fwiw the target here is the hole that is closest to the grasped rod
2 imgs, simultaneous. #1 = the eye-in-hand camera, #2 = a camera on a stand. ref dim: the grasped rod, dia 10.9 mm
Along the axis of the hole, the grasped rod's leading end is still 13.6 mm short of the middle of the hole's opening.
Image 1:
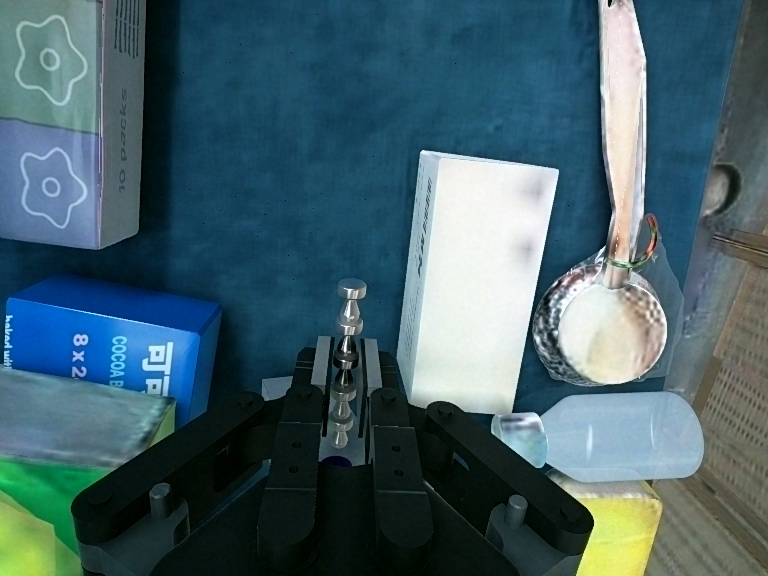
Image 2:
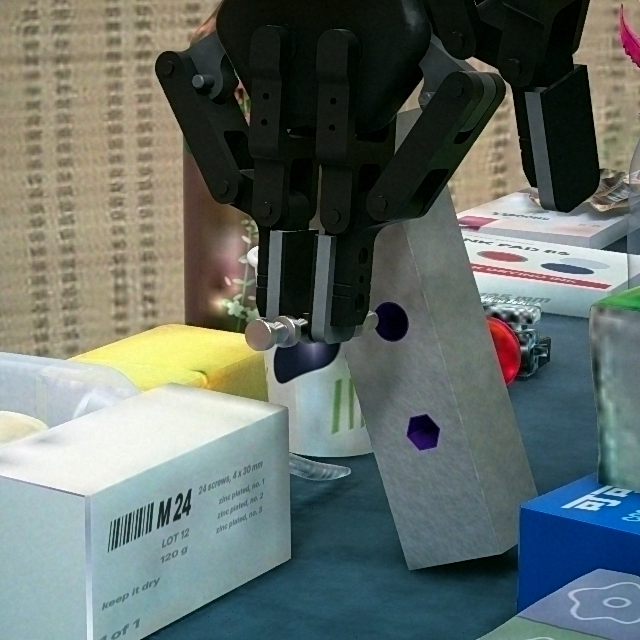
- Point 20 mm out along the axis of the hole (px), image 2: x=364, y=333
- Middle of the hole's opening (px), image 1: x=335, y=465
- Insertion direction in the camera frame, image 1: [-0.08, 0.96, 0.28]
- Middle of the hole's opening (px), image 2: x=390, y=321
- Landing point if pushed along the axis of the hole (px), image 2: x=389, y=312
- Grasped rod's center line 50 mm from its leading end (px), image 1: x=346, y=347

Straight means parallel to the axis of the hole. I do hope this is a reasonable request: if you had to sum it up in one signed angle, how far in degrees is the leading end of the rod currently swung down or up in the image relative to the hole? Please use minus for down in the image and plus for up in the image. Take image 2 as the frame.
-7°

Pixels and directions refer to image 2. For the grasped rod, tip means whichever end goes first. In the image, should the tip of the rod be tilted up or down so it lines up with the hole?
up
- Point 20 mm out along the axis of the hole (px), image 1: x=338, y=427
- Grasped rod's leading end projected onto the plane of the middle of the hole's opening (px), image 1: x=336, y=470
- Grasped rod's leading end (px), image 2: x=371, y=319

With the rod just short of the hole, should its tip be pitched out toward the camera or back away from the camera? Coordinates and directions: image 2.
Out toward the camera

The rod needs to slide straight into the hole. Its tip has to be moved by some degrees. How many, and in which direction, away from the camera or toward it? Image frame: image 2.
3 degrees, toward the camera.
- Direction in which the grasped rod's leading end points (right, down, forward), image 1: [-0.10, 0.91, 0.40]
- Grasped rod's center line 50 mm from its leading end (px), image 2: x=301, y=329
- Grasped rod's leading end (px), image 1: x=338, y=444

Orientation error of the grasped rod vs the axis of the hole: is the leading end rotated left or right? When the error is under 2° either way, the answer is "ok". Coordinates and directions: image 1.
ok
